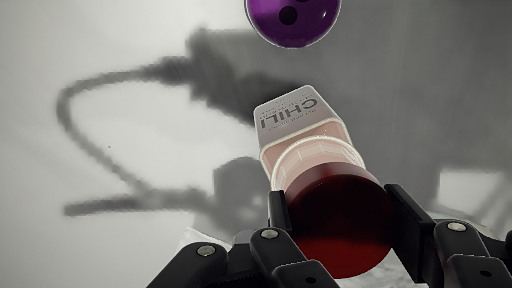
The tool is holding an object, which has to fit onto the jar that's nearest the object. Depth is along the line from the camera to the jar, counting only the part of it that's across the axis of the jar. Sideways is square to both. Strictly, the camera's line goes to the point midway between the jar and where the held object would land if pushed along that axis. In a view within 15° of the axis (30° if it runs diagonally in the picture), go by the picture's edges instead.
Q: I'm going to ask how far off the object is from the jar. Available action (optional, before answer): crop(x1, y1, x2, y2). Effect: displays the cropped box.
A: crop(210, 88, 410, 288)
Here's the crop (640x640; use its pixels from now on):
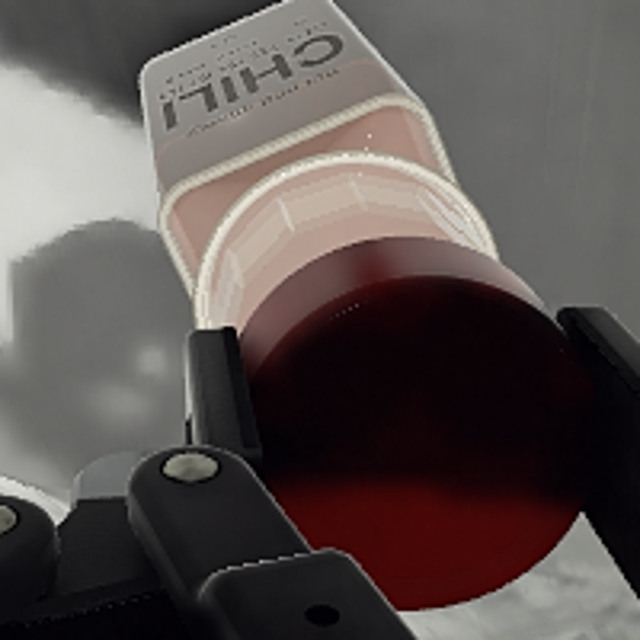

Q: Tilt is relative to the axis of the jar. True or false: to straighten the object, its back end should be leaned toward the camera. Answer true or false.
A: false

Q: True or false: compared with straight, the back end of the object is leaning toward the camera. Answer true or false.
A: true

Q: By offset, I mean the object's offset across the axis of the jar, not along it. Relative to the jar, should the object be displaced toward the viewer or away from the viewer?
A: Toward the viewer

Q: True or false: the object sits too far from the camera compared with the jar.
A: True
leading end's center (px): [395, 400]
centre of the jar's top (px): [367, 341]
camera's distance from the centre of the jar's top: 17.0 cm
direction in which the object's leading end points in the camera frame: [-0.02, -0.27, 0.96]
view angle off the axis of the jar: 28°
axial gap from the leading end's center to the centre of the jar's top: 3 mm
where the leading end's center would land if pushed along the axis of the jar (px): [390, 389]
